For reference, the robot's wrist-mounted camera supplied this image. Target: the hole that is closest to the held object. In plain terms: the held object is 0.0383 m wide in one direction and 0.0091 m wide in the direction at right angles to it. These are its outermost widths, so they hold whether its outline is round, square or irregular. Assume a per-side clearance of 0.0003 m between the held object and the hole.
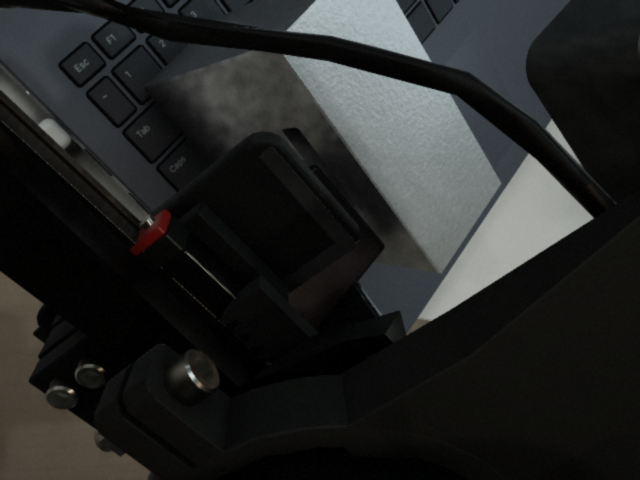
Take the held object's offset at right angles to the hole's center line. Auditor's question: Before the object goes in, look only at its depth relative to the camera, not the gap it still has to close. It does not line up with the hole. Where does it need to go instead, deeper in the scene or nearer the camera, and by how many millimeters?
Nearer the camera, 1.6 mm
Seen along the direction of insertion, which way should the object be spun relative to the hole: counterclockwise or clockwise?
It should be spun clockwise.
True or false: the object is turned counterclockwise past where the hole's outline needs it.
True
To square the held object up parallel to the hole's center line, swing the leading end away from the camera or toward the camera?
away
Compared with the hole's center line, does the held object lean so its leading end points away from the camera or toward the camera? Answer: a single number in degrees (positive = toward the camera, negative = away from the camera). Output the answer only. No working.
+3
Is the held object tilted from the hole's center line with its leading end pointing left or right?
right
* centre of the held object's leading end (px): (346, 205)
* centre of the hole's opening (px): (324, 174)
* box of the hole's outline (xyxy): [280, 127, 365, 216]
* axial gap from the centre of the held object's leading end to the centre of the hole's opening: 3.1 mm
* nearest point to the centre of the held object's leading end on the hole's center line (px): (318, 180)
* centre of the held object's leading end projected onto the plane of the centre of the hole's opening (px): (351, 199)
